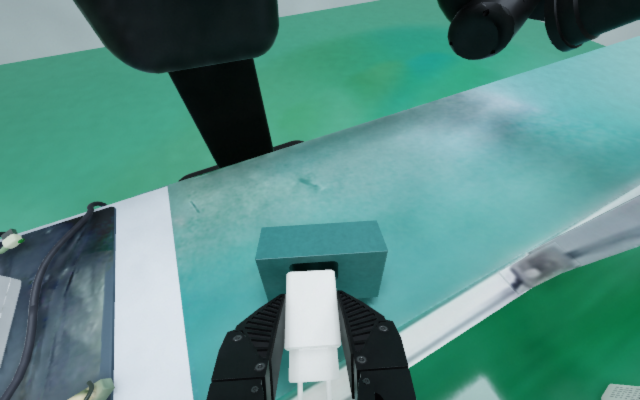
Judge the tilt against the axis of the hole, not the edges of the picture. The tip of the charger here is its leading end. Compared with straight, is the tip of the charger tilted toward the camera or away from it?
The tip is tilted 18° toward the camera.
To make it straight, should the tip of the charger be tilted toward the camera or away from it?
The tip should be tilted 18° away from the camera.
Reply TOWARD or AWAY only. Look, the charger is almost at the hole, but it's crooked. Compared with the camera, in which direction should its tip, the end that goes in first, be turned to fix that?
AWAY
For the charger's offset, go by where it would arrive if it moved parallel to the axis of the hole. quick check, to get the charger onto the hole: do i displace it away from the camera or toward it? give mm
away from the camera, 2.9 mm
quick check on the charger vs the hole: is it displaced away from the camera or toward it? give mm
toward the camera, 2.9 mm
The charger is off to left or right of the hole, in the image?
Left
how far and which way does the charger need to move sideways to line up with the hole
3.1 mm right
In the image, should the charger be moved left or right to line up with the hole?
Right
